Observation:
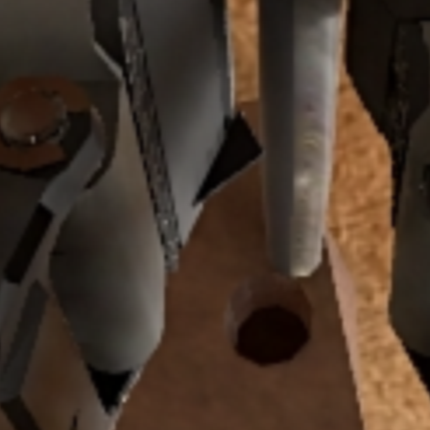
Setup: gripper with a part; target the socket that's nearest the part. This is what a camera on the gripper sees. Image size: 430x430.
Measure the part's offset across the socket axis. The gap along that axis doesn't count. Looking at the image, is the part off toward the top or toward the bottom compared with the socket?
It's off toward the top of the image.
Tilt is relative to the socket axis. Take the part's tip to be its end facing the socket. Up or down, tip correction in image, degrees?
Up 19°
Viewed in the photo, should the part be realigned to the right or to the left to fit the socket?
Left
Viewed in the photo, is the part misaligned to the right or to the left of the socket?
Right
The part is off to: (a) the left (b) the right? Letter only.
b
